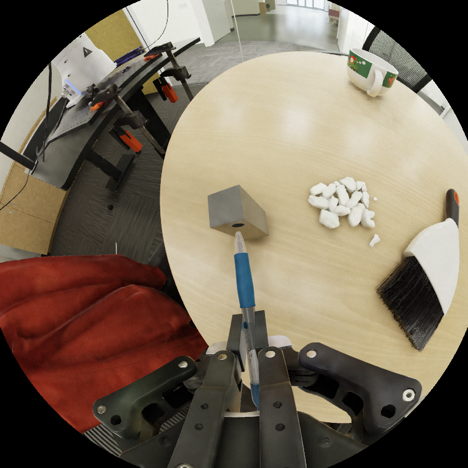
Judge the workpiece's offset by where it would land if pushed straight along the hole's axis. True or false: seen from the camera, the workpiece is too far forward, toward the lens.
False

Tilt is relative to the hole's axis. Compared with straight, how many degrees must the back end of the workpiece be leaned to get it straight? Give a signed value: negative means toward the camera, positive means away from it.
+10°

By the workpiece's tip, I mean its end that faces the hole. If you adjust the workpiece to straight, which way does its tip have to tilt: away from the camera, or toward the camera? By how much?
Toward the camera, 10 degrees

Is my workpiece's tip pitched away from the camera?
Yes.
